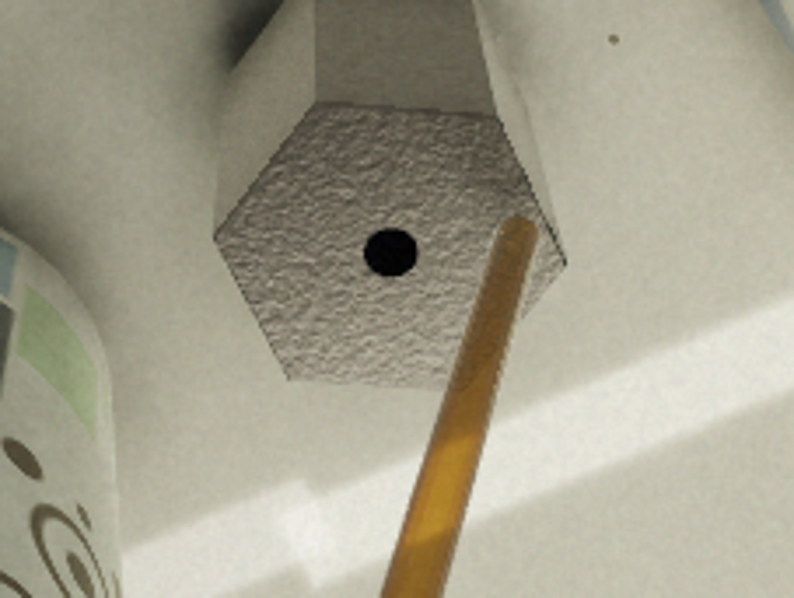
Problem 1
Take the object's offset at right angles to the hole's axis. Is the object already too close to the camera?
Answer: Yes
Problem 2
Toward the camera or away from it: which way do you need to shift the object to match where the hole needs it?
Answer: Away
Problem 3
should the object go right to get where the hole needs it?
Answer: no
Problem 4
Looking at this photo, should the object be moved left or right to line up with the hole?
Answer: It should be moved left.
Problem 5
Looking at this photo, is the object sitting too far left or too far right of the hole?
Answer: It's sitting too far right.
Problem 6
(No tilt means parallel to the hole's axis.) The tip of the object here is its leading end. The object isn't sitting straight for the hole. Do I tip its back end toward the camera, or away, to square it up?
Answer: Away
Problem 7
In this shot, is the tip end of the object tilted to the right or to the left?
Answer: It's tilted to the right.
